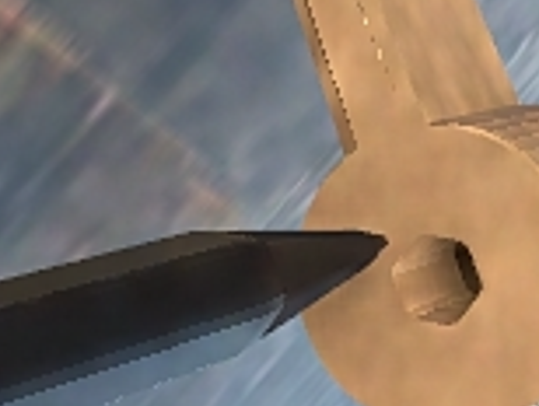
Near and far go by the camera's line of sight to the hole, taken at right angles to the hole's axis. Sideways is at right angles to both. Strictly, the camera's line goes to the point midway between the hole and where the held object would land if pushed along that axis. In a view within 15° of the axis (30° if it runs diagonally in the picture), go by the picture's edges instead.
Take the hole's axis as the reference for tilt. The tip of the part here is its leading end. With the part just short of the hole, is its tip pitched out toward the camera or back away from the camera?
Out toward the camera

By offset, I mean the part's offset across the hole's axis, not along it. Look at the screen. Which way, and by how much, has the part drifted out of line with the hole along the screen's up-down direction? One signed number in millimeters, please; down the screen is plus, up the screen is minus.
-3 mm

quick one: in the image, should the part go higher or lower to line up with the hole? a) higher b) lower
b

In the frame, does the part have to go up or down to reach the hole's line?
It has to go down in the frame.

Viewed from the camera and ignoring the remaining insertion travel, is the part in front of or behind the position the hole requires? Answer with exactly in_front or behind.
behind

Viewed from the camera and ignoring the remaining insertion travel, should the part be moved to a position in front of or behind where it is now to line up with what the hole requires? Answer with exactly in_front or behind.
in_front

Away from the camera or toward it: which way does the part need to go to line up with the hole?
toward
